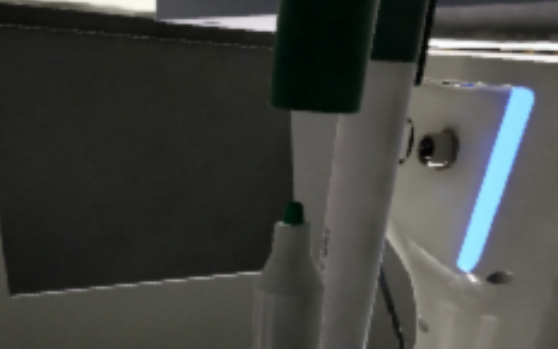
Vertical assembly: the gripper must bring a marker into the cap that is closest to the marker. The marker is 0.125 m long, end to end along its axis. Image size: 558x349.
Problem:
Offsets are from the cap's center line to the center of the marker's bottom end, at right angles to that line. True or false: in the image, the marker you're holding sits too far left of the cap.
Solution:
True
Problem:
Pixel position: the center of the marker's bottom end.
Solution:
(294, 201)
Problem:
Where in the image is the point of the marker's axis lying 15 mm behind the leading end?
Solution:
(290, 280)
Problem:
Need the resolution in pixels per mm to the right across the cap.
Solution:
5.8
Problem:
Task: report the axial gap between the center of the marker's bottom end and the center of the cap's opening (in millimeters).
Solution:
16.0
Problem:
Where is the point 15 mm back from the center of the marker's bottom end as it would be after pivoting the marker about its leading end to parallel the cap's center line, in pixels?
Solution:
(286, 280)
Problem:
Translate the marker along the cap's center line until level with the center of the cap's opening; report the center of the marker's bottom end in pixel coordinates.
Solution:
(304, 107)
